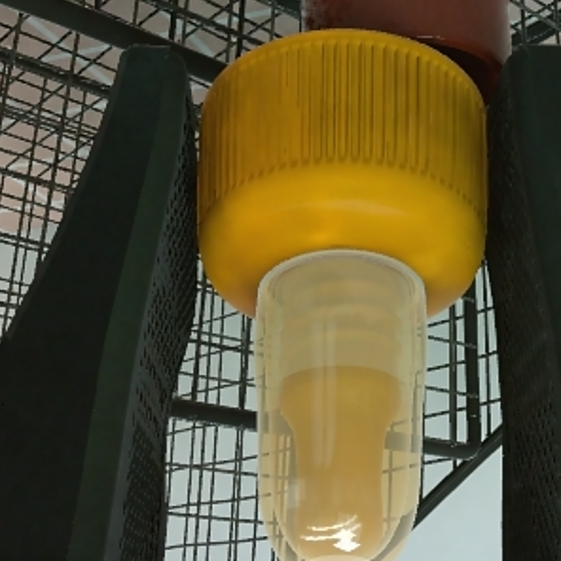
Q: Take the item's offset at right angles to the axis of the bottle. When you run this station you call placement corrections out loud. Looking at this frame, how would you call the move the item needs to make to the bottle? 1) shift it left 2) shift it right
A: 2
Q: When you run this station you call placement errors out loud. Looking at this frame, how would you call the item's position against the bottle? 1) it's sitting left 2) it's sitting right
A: 1
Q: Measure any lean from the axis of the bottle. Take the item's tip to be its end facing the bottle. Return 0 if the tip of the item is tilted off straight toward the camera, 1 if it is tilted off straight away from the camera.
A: 1
